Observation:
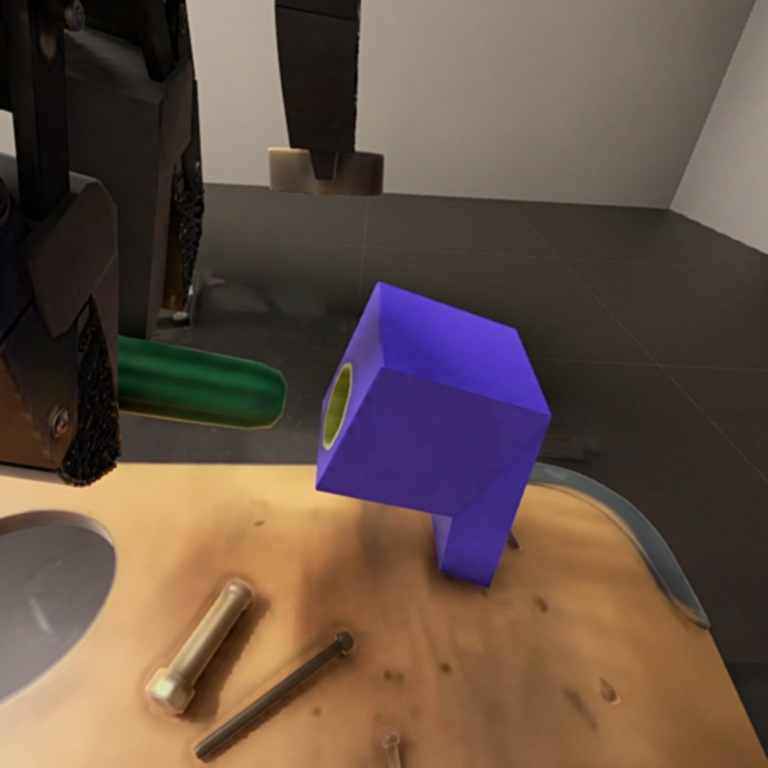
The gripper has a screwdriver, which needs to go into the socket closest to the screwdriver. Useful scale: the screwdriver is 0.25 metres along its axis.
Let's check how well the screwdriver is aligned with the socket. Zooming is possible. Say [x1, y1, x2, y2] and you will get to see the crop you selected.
[40, 180, 420, 560]
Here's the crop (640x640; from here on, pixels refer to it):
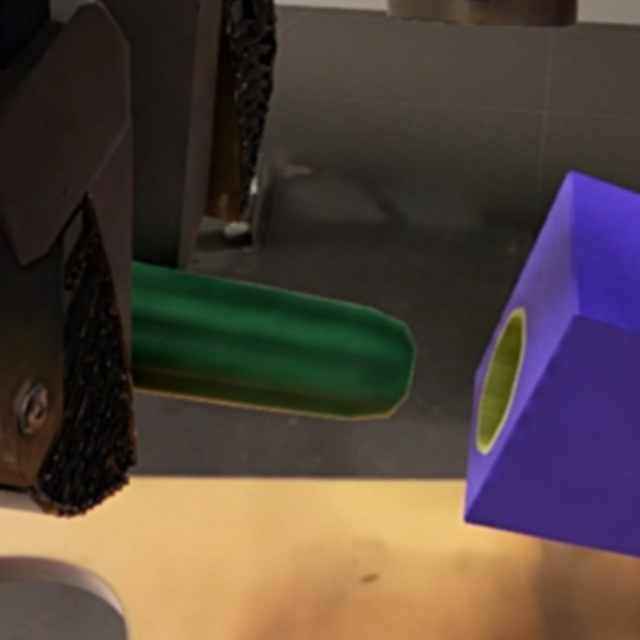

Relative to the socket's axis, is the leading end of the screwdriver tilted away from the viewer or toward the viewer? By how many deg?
Toward, 6°

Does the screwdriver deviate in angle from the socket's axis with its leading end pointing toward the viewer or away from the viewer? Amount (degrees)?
Toward, 6°

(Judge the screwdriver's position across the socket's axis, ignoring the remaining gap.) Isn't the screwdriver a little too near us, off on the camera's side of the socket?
No

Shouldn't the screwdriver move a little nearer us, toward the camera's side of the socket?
Yes

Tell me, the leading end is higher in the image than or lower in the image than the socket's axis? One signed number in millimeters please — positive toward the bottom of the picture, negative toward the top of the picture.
2.8

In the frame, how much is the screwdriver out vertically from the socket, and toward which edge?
2.8 mm, toward the bottom edge
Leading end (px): (412, 372)
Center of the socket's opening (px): (499, 379)
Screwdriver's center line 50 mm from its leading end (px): (144, 327)
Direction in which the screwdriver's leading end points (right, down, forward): [0.97, 0.17, 0.19]
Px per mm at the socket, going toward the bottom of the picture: 5.0
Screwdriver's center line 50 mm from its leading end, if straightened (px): (141, 304)
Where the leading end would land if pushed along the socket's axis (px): (489, 391)
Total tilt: 8°
